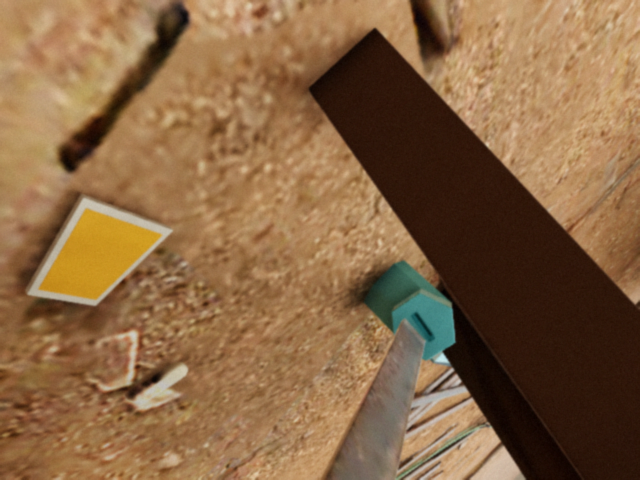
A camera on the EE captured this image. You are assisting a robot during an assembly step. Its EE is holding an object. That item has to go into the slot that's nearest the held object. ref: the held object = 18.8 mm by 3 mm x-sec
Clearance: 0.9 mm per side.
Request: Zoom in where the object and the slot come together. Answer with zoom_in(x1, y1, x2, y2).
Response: zoom_in(370, 280, 470, 380)
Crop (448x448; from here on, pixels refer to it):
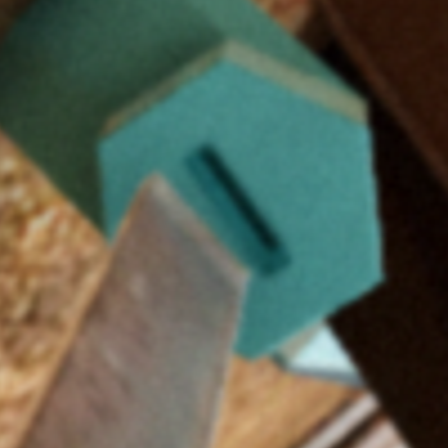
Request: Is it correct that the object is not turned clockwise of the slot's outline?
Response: Yes
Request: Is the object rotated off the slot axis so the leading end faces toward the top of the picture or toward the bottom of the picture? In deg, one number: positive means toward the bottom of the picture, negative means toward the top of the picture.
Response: 1
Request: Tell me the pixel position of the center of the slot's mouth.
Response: (236, 210)
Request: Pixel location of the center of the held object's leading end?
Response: (195, 228)
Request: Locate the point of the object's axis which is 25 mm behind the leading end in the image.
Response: (181, 268)
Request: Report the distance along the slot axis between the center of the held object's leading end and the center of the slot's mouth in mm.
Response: Can't tell exactly from nearly end-on: about 0 to 19 mm. A look from the side would help.
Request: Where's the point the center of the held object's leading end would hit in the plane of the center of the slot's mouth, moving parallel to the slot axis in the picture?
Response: (200, 209)
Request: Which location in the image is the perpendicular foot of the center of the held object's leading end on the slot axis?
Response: (232, 229)
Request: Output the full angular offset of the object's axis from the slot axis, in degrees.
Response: 1°
